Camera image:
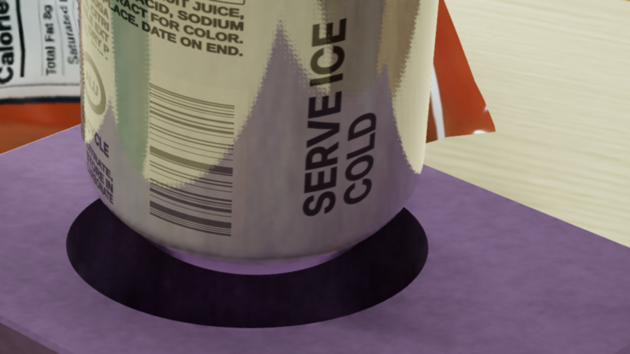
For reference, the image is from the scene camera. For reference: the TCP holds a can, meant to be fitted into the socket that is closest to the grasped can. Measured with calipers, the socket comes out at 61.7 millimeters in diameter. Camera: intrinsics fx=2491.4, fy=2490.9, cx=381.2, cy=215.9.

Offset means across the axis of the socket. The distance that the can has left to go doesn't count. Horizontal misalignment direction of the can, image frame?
right

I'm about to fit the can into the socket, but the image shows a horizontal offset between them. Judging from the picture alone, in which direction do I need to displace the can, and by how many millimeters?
Left, 1 mm.

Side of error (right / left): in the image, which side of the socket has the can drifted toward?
Right

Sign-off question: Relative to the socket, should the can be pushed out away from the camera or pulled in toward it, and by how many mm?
In toward the camera, 4 mm

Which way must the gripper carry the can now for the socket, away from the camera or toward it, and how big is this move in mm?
Toward the camera, 4 mm.

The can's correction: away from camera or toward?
Toward the camera.

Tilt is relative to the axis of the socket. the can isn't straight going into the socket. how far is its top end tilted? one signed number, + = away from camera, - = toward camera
-15°
